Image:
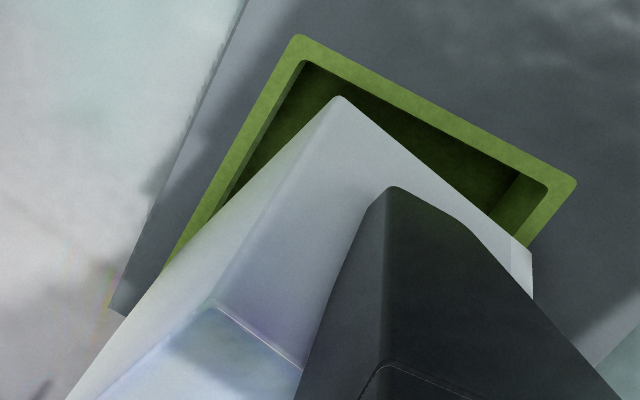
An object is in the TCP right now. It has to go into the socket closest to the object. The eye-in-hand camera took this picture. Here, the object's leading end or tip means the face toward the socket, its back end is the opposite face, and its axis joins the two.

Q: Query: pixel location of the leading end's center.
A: (341,253)

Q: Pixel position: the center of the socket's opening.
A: (345,237)

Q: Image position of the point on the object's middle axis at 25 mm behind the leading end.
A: (291,378)

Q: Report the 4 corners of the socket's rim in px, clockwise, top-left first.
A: (294,43), (550,189), (388,393), (176,278)

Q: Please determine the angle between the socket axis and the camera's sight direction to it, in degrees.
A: 30 degrees

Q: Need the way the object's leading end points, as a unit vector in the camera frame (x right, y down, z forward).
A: [0.25, -0.49, 0.84]

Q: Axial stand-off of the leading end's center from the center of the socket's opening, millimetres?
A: 4.6 mm

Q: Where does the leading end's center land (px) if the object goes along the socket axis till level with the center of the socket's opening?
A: (346,237)

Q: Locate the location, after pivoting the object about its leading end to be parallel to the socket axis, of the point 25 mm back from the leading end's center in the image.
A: (304,368)

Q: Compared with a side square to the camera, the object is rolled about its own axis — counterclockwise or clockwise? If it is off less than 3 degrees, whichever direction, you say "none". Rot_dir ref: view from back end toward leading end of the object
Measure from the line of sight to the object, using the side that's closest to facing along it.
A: clockwise

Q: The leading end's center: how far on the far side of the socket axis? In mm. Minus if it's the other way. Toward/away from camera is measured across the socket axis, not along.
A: 0.0

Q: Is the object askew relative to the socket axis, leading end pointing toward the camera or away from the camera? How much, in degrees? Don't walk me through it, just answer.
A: toward, 5 degrees

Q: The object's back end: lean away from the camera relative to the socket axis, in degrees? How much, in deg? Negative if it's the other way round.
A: 5

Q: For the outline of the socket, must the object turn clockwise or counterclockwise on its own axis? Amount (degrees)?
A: counterclockwise, 12 degrees

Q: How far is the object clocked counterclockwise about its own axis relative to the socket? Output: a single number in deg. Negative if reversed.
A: -12

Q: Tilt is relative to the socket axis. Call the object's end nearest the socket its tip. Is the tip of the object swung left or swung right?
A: It's swung right.
